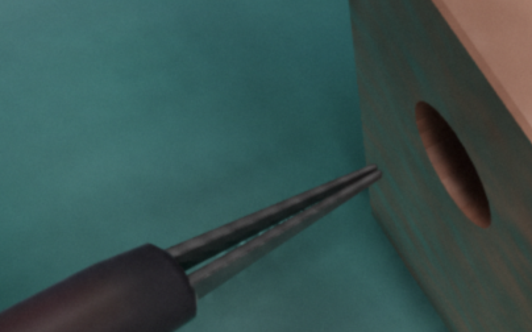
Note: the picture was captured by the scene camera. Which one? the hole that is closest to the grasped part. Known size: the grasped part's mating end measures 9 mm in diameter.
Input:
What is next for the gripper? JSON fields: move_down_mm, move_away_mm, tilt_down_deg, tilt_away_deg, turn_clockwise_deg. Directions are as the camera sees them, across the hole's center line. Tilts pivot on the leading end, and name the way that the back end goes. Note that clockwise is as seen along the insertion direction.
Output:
{"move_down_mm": 3.1, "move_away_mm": -4.6, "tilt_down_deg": -1, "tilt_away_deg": 9, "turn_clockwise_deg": 0}
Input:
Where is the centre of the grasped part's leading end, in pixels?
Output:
(379, 169)
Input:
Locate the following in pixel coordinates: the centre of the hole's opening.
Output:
(452, 166)
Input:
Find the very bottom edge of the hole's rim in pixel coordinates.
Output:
(486, 228)
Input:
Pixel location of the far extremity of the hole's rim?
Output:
(436, 173)
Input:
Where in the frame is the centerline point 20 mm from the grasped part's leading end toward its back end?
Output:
(201, 264)
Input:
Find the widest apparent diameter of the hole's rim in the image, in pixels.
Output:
144
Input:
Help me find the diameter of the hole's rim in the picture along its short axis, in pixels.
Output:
36
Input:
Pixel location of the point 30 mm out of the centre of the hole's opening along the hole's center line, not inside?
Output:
(172, 314)
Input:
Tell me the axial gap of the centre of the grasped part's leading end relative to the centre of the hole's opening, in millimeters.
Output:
6
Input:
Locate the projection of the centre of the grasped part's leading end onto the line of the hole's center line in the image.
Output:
(402, 192)
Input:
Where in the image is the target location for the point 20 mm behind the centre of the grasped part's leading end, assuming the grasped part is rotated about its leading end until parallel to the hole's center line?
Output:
(197, 264)
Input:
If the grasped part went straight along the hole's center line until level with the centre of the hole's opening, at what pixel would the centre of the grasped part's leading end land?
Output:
(427, 144)
